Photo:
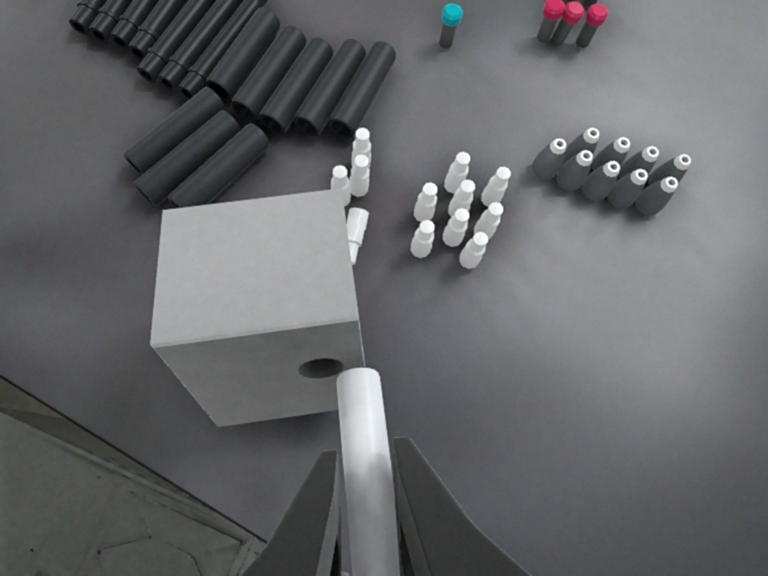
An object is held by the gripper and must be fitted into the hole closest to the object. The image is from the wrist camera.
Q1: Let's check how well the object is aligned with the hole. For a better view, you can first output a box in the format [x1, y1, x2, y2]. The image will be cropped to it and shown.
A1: [240, 320, 480, 560]
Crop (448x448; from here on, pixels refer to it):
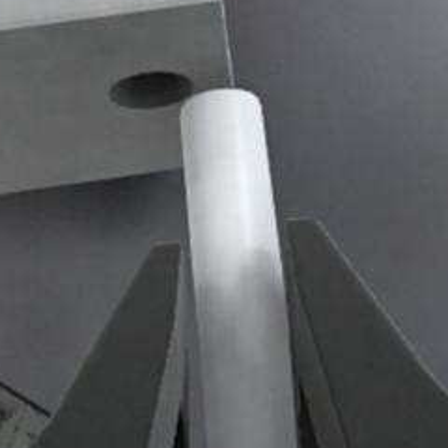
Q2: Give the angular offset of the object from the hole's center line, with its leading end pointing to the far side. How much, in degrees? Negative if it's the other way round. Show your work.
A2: Leading end at (220, 105)
30 mm back along its center line: (248, 375)
If it were straight, that would be at (253, 374)
The difference has a component of 0.1 px to the near side
At about 1.95 px/mm, that's 0.1 / 1.95 = 0.1 mm
Its back end leans asin(0.1 / 30) = 0° that way
=> 0
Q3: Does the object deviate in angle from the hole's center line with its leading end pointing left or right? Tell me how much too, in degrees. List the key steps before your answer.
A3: Leading end at (220, 105)
30 mm back along its center line: (248, 375)
If it were straight, that would be at (253, 374)
The difference has a component of 5.4 px left
At about 9.8 px/mm, that's 5.4 / 9.8 = 0.6 mm
Its back end leans asin(0.6 / 30) = 1° that way, so its leading end points right
=> Right, 1 deg
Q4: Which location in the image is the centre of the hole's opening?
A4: (151, 90)
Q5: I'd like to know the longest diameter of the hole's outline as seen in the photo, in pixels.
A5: 86 px
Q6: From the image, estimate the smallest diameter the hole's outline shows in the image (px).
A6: 37 px
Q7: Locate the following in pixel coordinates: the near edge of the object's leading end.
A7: (219, 88)
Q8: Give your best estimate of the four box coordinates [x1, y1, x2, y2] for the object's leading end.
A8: [179, 87, 260, 122]
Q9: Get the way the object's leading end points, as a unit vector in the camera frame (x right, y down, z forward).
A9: [-0.12, -0.83, 0.54]
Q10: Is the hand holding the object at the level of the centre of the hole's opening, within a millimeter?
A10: No
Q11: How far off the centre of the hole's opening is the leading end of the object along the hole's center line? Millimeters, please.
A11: 2.9 mm
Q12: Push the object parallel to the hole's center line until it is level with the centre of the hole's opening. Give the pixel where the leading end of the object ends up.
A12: (217, 83)
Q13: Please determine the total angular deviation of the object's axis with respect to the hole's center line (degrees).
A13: 1 deg
